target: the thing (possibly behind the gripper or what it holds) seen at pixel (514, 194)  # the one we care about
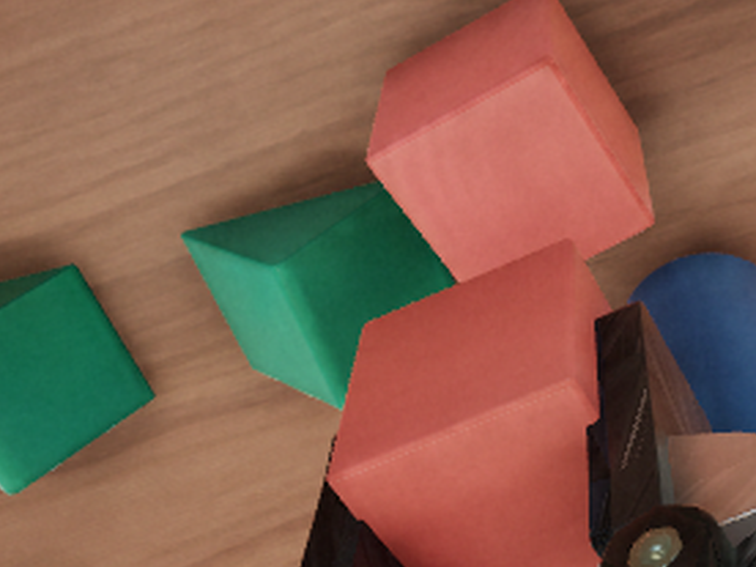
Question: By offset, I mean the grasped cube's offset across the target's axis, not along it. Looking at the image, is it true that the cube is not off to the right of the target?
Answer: No
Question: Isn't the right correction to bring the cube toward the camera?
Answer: Yes
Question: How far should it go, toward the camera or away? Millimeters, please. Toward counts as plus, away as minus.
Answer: +11.9 mm
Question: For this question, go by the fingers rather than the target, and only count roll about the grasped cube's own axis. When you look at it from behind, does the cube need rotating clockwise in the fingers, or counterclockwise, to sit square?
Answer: counterclockwise
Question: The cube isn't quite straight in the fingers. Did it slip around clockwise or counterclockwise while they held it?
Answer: It slipped around clockwise, 2 degrees.
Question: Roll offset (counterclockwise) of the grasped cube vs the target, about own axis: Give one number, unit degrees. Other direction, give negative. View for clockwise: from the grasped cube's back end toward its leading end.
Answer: -5
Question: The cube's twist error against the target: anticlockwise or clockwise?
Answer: The twist error is clockwise.
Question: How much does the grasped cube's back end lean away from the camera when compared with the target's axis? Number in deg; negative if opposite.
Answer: -1
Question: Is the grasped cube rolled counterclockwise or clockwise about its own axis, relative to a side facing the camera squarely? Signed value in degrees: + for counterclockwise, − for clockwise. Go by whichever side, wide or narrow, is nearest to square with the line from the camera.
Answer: 27
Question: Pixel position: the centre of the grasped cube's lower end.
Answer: [519, 366]
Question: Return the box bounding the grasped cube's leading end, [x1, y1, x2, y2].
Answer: [359, 232, 668, 485]
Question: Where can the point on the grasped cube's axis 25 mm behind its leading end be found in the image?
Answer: [517, 500]
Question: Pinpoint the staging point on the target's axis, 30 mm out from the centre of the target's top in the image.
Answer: [514, 317]
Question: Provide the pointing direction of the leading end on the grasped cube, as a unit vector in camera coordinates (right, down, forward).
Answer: [-0.09, -0.54, 0.84]
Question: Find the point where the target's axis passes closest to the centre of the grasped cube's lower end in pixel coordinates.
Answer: [514, 287]
